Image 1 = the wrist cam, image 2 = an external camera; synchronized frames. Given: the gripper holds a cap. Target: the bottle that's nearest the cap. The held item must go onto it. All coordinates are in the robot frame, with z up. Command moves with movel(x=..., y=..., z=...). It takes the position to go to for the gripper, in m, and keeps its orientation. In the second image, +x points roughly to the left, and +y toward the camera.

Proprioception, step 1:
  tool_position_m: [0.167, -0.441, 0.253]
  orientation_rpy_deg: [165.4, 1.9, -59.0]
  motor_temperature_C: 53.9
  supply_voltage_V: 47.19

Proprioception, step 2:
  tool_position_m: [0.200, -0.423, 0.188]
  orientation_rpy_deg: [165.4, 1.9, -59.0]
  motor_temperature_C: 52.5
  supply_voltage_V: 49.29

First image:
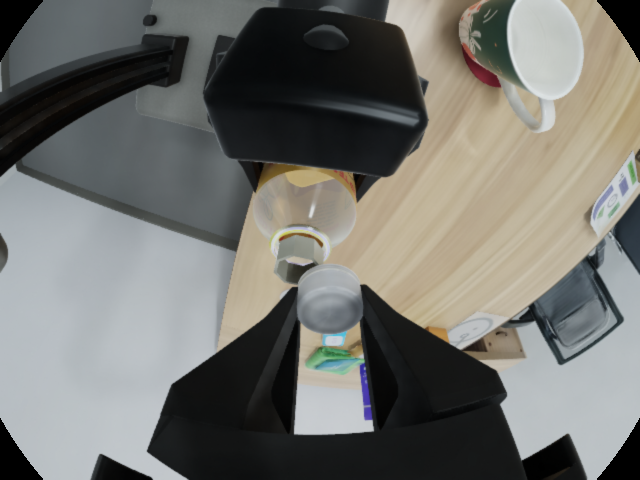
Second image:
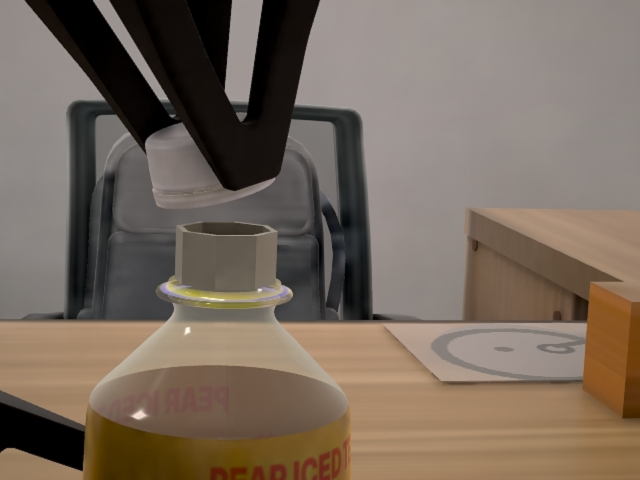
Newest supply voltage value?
49.29 V

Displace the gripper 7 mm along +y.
movel(x=0.200, y=-0.416, z=0.188)

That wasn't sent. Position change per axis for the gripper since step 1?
[0.033, 0.018, -0.065]
